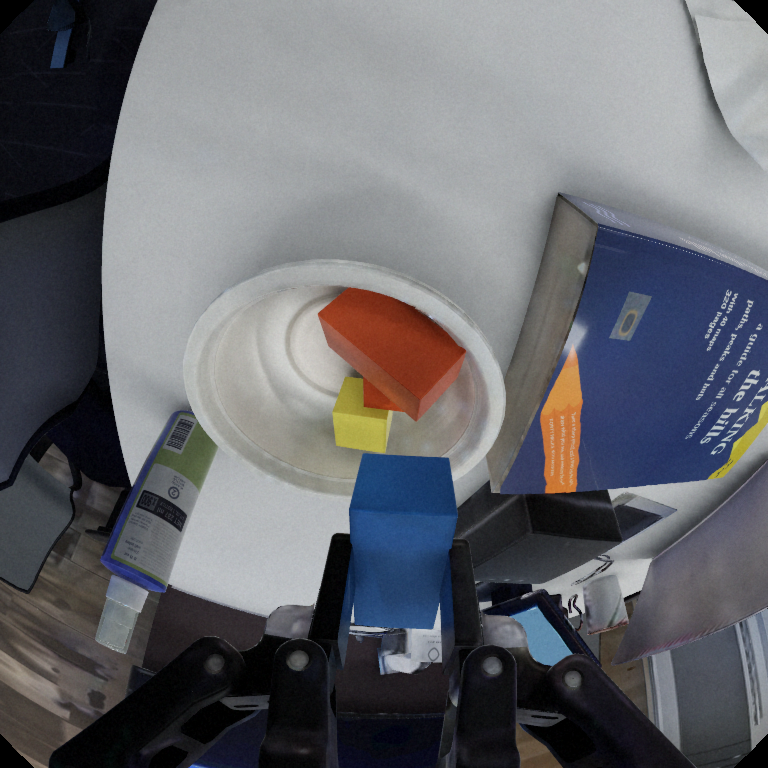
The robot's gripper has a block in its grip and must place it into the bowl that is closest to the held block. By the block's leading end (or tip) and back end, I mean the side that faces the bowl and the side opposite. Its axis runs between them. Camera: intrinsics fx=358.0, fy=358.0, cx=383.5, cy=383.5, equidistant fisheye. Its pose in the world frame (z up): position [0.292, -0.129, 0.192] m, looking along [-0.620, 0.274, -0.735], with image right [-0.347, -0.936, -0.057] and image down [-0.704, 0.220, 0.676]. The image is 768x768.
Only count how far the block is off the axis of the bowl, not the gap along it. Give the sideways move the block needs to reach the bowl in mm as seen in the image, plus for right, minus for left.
-31 mm

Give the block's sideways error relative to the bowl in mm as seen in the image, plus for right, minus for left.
+31 mm

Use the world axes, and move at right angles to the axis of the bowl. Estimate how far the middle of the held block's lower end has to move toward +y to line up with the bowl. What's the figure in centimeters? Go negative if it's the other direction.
2.9
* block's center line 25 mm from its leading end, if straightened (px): [399, 583]

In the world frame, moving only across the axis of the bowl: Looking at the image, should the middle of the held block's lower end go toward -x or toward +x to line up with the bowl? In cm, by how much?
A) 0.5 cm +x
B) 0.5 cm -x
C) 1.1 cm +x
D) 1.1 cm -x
C

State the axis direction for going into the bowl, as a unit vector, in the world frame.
[0.00, 0.00, -1.00]
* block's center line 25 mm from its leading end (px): [398, 570]

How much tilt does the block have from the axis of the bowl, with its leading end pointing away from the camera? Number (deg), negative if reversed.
22
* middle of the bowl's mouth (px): [337, 422]
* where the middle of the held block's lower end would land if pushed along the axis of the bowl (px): [404, 426]
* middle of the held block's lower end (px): [401, 521]

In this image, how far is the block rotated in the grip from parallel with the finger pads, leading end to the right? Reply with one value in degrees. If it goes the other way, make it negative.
1

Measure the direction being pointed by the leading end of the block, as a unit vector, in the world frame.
[-0.36, 0.11, -0.92]
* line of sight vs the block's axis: 42 degrees

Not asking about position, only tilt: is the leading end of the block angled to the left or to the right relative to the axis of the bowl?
right

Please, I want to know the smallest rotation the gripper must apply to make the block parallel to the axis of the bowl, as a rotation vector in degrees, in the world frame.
[-7, -21, 0]
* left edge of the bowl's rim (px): [201, 404]
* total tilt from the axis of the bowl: 22 degrees
